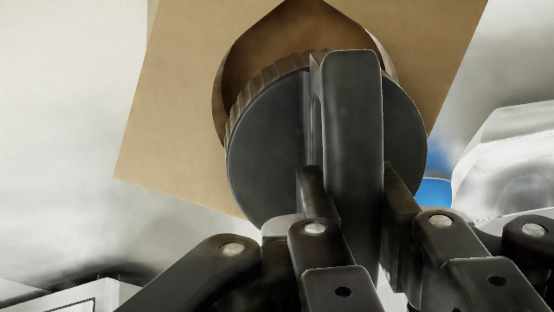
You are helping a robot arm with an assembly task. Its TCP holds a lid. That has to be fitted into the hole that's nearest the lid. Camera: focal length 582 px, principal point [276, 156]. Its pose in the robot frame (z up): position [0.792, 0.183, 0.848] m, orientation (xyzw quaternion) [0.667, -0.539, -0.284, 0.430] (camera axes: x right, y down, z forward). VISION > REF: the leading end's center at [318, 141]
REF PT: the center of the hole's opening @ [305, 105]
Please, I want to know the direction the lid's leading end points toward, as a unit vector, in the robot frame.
[-0.61, -0.14, -0.78]
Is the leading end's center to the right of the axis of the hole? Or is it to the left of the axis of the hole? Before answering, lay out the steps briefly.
Leading end at [318, 141], hole at [305, 105]
Gap along the axis ≈ 11.9 mm
Pushed straight in, it lands at [317, 132]
Its miss has a component of 12.4 px right
Scale that way ≈ 2.61 px/mm
Offset = 12.4 / 2.61 = 4.8 mm
Answer: Right
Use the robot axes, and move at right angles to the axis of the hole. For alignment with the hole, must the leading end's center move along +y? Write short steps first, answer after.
Move right ≈ -4.7 mm, along [0.27, -0.96, 0.10]
Move toward the bottom of the picture ≈ -10.5 mm, along [-0.71, -0.13, 0.69]
y: -4.7 × -0.96 + -10.5 × -0.13 = 5.9 mm
Answer: Yes
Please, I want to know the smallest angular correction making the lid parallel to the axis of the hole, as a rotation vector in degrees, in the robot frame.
[-6, 4, 4]
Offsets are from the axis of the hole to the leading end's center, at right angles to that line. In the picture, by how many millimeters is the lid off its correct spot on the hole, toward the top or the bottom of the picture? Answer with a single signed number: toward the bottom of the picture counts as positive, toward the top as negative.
+10.5 mm
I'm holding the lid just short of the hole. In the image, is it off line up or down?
down
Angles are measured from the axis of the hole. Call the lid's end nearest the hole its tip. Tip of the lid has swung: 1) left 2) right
1
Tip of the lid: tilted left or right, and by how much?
Left by 7°
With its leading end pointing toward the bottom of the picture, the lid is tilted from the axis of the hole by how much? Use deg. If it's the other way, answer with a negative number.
-5
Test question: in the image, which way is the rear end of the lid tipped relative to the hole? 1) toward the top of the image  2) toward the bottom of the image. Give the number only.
2
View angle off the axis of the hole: 13°
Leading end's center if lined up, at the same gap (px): [306, 113]
